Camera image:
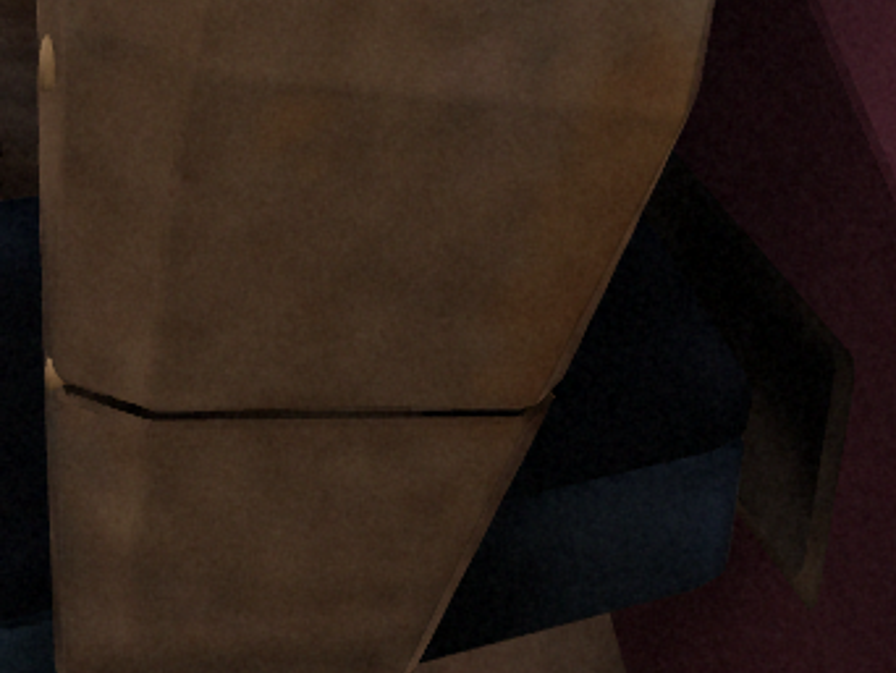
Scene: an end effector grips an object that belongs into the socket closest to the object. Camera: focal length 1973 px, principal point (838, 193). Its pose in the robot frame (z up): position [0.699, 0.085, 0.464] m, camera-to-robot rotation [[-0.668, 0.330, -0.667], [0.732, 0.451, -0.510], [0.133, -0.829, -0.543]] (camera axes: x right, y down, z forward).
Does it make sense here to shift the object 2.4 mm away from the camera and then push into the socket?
Not yet. That move goes the wrong way. Tilt the object's rear end 2 deg down in the image and 4 deg toward the camera, pivoting on its leading end. Twist it 2 deg counterclockwise, as seen from its rear end. Move the object 2.4 mm toward the camera. Then push it straight in.

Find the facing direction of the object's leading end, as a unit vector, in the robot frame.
[-0.93, 0.37, 0.01]

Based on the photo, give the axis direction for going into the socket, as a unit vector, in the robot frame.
[-0.95, 0.30, 0.00]

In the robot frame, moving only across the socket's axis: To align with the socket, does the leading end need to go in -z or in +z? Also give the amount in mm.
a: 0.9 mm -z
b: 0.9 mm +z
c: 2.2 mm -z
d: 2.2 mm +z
d

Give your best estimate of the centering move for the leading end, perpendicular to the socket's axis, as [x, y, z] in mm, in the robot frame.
[0.4, 1.2, 2.2]

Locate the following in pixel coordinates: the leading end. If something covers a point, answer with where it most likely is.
(656, 332)

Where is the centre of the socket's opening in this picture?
(693, 316)

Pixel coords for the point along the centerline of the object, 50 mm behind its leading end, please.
(240, 413)

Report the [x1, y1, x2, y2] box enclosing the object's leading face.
[572, 109, 763, 576]

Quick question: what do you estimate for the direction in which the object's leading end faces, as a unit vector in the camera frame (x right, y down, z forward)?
[0.89, -0.15, 0.43]

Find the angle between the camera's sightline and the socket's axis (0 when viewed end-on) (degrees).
66 deg

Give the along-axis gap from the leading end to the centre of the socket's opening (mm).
4.1 mm

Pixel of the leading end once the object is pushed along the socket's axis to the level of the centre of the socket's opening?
(686, 324)
